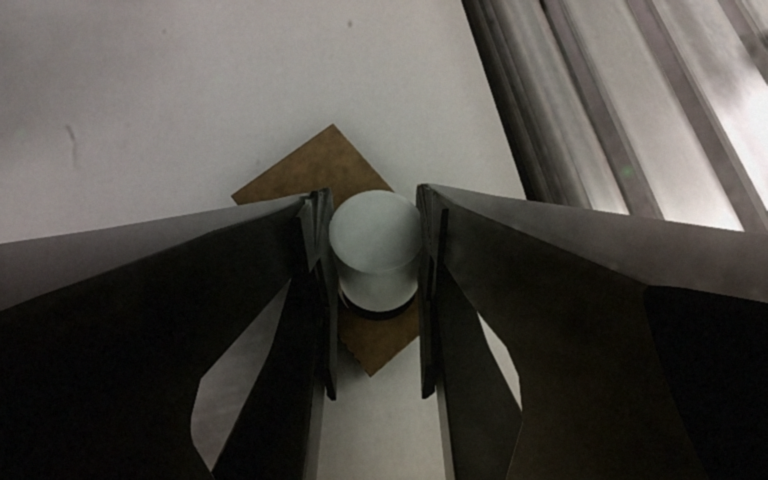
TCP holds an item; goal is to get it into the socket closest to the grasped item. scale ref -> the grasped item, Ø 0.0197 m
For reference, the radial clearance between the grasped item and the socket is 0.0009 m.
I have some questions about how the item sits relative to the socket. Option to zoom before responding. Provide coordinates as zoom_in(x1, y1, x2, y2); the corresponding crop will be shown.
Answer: zoom_in(300, 190, 460, 350)
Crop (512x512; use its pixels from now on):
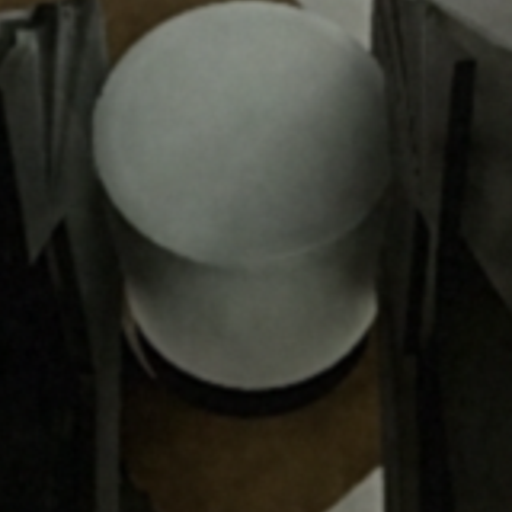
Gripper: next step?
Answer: Swing the item's back end 13° down in the image, pivoting on its bottom. Then slide it straight in.
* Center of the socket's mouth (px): x=249, y=282
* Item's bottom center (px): x=254, y=263
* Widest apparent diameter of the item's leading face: 261 px
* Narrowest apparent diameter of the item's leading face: 239 px
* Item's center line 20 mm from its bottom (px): x=246, y=133
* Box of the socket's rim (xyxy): [116, 154, 383, 418]
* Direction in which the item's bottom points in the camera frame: [0.01, 0.47, 0.88]
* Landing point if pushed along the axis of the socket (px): x=255, y=279
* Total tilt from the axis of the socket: 13°
